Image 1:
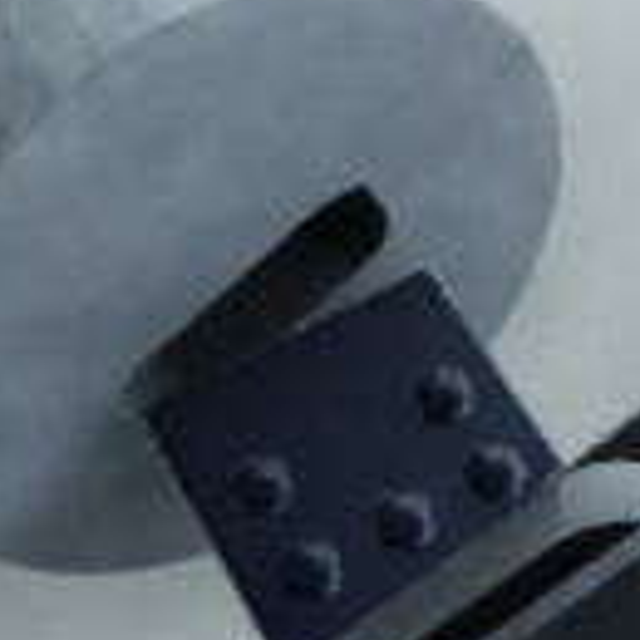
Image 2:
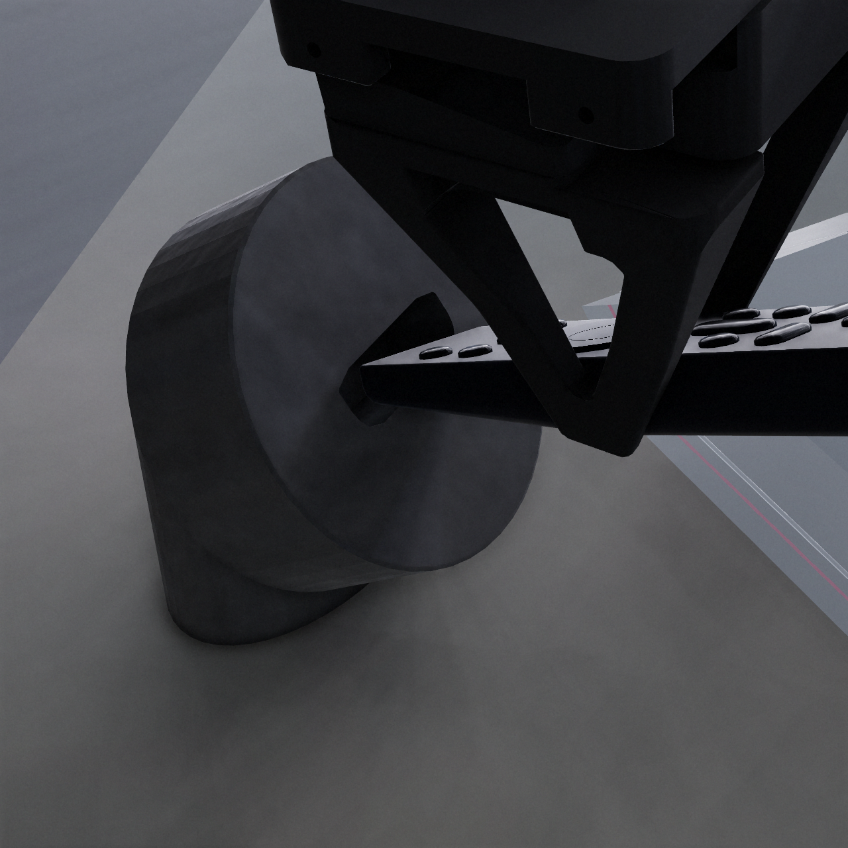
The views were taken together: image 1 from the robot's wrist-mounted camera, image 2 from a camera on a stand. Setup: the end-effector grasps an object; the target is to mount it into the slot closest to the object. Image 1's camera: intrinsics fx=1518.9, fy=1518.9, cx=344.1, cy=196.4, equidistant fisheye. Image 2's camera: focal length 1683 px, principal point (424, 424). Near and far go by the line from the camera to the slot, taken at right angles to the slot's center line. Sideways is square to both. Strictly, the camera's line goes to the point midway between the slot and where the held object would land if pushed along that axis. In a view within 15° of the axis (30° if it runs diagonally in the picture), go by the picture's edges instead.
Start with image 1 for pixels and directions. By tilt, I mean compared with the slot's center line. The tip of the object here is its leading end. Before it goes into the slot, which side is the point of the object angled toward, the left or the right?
It's angled toward the right.

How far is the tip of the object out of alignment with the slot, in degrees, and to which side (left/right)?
6 degrees, right

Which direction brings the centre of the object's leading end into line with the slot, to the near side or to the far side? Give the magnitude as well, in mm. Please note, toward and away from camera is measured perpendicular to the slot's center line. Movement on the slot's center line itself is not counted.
3 mm to the near side

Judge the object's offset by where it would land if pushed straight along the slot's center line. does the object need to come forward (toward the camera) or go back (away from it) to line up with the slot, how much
forward, 3 mm

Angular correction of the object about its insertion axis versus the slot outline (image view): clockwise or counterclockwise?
counterclockwise

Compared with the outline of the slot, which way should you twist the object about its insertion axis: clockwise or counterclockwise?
Twist it counterclockwise.

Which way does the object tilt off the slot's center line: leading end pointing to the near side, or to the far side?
Near side
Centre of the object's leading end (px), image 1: (287, 350)
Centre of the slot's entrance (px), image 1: (255, 313)
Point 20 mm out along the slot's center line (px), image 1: (342, 427)
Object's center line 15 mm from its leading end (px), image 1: (349, 452)
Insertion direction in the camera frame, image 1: [-0.51, -0.58, 0.63]
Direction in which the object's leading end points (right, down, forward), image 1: [-0.48, -0.73, 0.49]
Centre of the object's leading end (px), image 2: (424, 365)
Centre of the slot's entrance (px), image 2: (400, 359)
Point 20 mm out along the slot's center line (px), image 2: (466, 338)
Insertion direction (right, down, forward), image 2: [-0.69, 0.19, 0.70]
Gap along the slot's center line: 5 mm
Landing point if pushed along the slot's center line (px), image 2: (408, 370)
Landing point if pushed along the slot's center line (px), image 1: (267, 324)
